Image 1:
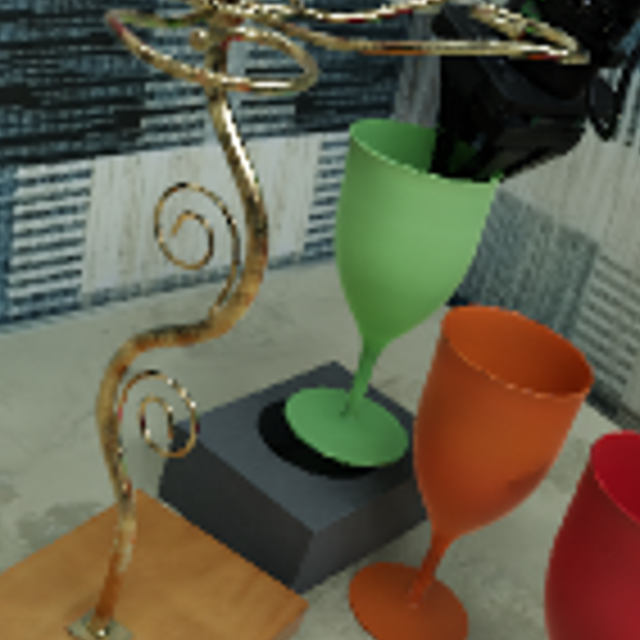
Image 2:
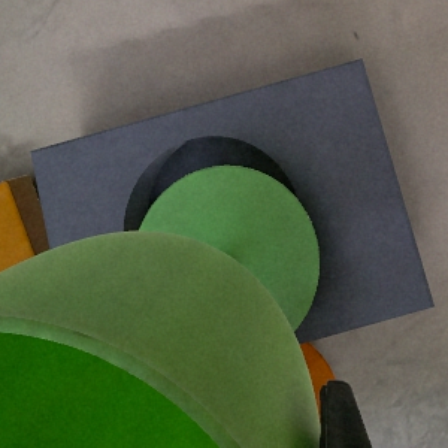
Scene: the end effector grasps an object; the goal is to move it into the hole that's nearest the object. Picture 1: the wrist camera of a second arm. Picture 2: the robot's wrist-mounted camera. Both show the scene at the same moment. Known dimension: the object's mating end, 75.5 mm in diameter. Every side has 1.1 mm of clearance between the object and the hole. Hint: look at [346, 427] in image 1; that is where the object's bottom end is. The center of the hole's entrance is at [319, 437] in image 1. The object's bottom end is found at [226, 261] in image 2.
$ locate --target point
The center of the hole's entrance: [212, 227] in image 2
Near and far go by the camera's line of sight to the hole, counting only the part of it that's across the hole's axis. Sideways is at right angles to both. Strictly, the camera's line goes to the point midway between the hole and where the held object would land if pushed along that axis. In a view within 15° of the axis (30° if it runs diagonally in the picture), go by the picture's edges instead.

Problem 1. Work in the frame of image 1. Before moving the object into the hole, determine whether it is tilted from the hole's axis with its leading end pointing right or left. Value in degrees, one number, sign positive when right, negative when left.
0
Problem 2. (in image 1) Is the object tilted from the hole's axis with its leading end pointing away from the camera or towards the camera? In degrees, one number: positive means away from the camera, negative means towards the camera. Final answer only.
-1
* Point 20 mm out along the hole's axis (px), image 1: [329, 408]
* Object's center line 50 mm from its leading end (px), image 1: [371, 350]
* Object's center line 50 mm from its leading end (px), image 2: [198, 308]
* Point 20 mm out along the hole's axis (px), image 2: [202, 240]
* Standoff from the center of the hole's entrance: 12.5 mm
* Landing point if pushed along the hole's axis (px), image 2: [231, 251]
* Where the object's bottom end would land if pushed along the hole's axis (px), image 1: [339, 445]
